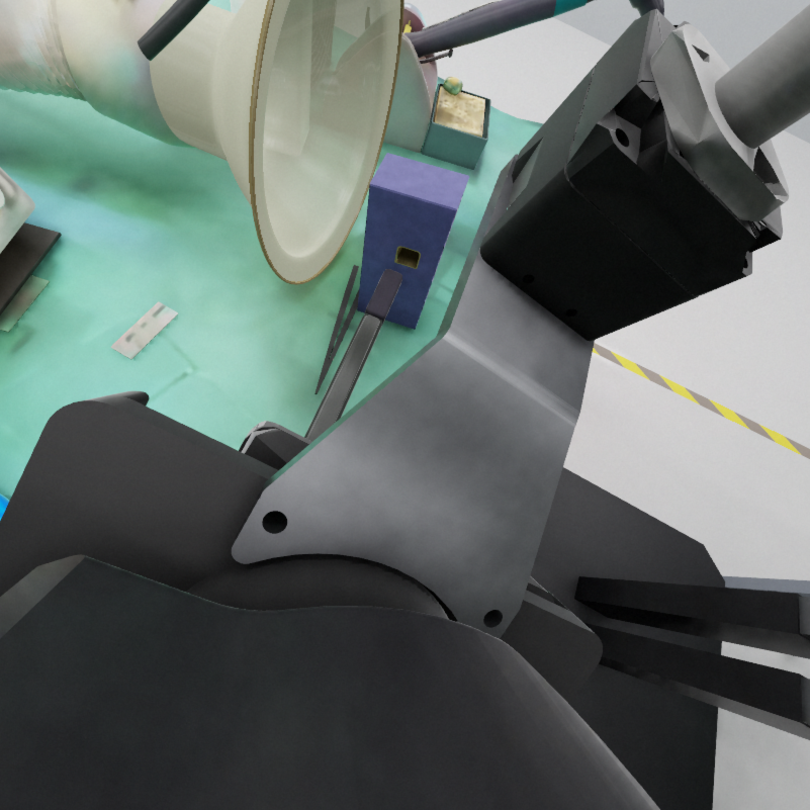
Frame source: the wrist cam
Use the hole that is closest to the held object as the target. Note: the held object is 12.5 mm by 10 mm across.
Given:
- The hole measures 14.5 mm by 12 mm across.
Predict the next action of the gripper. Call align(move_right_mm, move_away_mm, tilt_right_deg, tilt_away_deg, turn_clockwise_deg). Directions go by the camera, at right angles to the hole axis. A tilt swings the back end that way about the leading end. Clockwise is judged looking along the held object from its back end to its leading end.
align(3.5, 3.8, 1, 1, -7)
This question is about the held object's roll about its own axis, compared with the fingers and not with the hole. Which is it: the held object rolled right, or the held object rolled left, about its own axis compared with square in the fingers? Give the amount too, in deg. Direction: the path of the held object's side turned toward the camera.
left, 14°
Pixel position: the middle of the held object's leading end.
x=393, y=276
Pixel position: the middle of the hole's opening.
x=407, y=257
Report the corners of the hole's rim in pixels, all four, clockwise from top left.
x=398, y=246, x=420, y=252, x=415, y=268, x=395, y=261
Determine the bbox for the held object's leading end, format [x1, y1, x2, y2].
[383, 266, 404, 285]
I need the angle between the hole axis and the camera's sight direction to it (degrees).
40°
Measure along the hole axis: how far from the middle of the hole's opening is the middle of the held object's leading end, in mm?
24.3 mm
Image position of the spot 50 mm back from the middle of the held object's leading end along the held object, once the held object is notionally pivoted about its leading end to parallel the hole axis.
x=367, y=336
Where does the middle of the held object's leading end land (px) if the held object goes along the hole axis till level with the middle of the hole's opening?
x=404, y=250
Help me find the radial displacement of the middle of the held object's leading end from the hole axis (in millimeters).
5.2 mm
